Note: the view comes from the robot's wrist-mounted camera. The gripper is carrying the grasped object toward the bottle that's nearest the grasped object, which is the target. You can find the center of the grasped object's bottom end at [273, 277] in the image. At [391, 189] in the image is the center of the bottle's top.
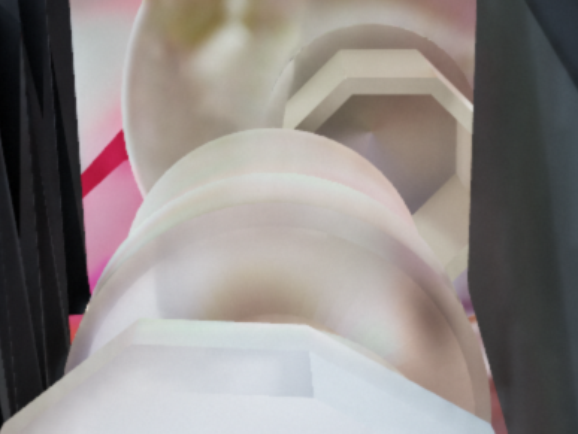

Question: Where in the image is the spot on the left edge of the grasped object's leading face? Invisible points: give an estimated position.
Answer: [122, 277]

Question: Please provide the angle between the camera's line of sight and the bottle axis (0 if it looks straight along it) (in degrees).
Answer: 13

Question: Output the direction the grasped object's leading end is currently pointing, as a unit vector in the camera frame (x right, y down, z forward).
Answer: [0.01, -0.07, 1.00]

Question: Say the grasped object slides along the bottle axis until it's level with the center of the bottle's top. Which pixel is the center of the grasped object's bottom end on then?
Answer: [276, 250]

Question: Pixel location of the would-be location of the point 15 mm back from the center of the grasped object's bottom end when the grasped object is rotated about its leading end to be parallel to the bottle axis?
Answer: [266, 345]

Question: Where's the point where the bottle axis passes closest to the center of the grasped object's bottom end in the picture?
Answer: [397, 212]

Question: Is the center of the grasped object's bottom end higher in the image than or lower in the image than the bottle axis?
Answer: lower

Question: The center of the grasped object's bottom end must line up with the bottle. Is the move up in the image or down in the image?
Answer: up
